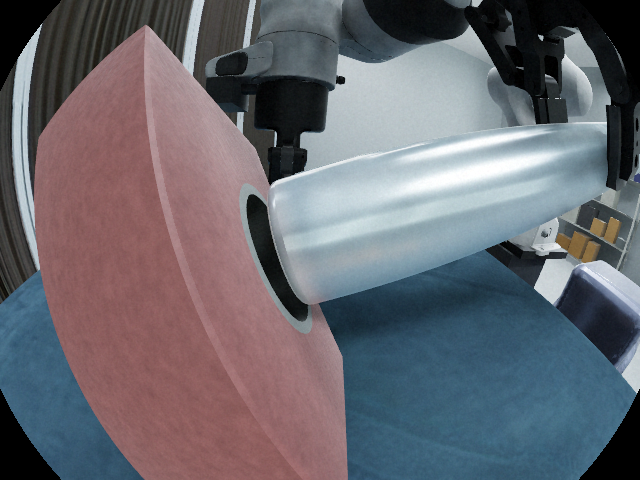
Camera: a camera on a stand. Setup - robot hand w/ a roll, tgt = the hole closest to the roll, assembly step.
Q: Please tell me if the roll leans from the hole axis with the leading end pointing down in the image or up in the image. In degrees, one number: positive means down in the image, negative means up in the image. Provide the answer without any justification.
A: -7
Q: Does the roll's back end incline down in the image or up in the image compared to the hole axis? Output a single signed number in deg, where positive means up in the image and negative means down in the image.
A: -7
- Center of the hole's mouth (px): (280, 256)
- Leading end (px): (288, 244)
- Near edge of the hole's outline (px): (261, 266)
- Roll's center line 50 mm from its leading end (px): (440, 200)
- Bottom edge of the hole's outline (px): (307, 317)
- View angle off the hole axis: 77 degrees
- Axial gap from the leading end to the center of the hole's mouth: 3.9 mm
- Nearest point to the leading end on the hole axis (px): (291, 251)
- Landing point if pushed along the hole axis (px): (276, 249)
